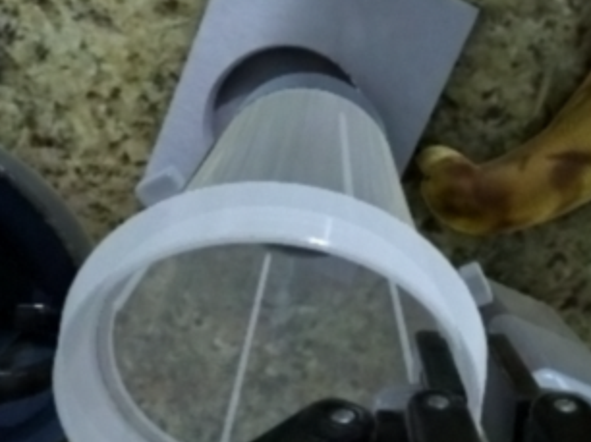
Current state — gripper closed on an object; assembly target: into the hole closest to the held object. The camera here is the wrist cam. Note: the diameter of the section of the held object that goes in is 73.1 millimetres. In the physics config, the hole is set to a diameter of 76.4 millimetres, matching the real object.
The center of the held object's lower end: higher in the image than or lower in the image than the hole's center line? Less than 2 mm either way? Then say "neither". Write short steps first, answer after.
Leading end at [308, 150], hole at [286, 130]
Gap along the axis ≈ 12.0 mm
Pushed straight in, it lands at [309, 147]
Its miss has a component of 16.6 px down in the image
Scale that way ≈ 2.18 px/mm
Offset = 16.6 / 2.18 = 7.6 mm
Final answer: lower

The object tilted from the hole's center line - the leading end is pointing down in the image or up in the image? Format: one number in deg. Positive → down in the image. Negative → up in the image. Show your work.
Leading end at [308, 150]
50 mm back along its center line: [301, 201]
If it were straight, that would be at [305, 166]
The difference has a component of 35.6 px down in the image
At about 2.64 px/mm, that's 35.6 / 2.64 = 13.5 mm
Its tail end leans asin(13.5 / 50) = 16° that way, so its leading end points up in the image
Final answer: -16
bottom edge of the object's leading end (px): [310, 219]
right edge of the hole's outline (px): [369, 130]
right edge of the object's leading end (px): [387, 150]
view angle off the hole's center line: 6°
